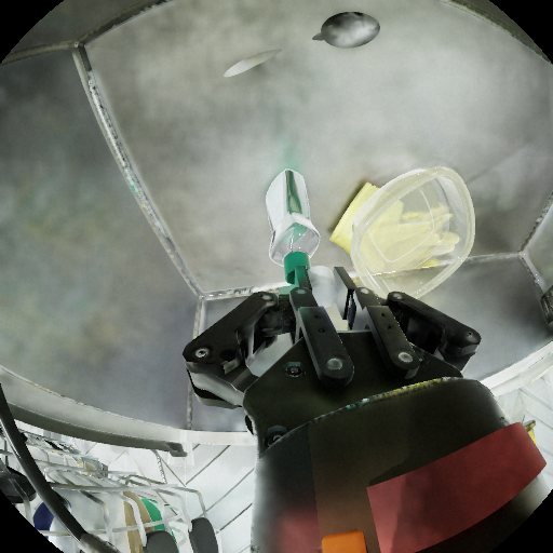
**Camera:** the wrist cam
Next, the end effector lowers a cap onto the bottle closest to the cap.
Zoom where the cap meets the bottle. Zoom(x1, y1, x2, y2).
zoom(250, 250, 360, 360)
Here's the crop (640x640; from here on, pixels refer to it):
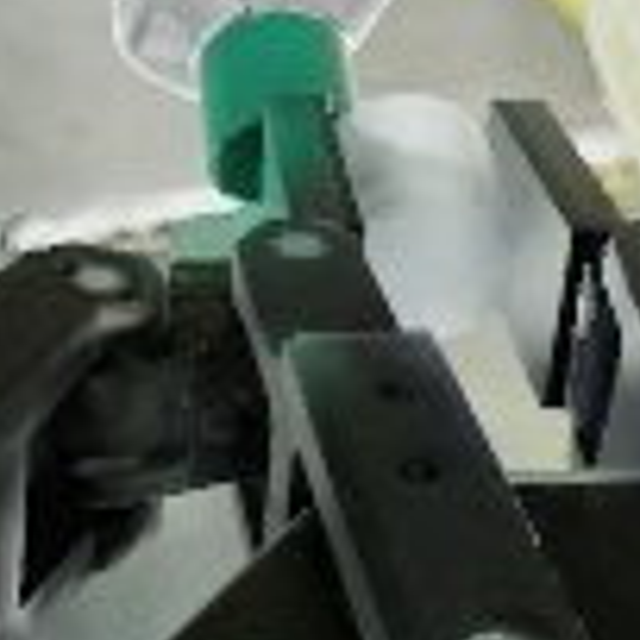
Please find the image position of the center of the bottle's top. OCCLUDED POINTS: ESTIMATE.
(287, 161)
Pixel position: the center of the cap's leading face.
(398, 170)
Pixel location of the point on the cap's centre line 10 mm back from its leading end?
(411, 225)
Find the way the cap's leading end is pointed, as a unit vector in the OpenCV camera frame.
[-0.03, -0.63, 0.78]
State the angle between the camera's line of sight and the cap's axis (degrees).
41°
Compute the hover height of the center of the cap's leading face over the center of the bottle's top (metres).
0.0049 m
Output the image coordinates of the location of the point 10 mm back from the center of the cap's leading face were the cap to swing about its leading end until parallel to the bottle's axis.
(412, 238)
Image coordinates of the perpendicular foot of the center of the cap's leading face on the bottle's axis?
(292, 193)
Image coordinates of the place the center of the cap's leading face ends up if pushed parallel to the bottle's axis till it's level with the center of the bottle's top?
(391, 139)
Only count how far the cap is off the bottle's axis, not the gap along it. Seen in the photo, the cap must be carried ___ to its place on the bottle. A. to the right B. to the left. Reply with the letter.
B
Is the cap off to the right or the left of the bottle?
It's off to the right.
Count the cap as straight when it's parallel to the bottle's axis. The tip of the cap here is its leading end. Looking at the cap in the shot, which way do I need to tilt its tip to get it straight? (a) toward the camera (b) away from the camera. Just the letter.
a
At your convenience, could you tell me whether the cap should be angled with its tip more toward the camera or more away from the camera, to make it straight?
Toward
